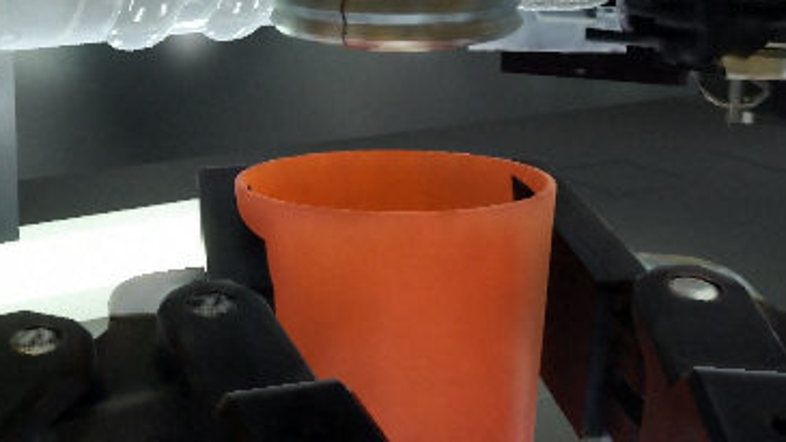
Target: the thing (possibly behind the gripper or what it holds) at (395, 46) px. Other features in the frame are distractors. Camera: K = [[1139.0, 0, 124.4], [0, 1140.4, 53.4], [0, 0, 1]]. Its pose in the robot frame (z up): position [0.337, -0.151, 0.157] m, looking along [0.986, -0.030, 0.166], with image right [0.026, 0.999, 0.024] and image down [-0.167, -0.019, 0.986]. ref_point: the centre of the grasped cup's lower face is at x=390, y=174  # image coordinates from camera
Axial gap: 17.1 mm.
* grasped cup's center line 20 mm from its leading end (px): x=395, y=324
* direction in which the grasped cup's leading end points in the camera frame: [-0.05, -1.00, -0.08]
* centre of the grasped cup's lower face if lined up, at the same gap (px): x=393, y=178
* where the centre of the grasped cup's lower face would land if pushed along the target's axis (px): x=392, y=44

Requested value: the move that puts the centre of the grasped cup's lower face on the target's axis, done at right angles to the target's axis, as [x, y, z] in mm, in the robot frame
[-2.0, 0.0, 0.0]

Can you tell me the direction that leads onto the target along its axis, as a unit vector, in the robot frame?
[0.00, 0.00, -1.00]

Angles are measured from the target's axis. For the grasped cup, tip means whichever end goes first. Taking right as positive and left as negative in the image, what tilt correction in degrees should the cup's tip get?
2.6°

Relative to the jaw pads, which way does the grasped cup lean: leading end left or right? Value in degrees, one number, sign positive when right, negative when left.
-0.6

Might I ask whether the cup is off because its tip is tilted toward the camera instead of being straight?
No

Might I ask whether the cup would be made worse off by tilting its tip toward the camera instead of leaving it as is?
No
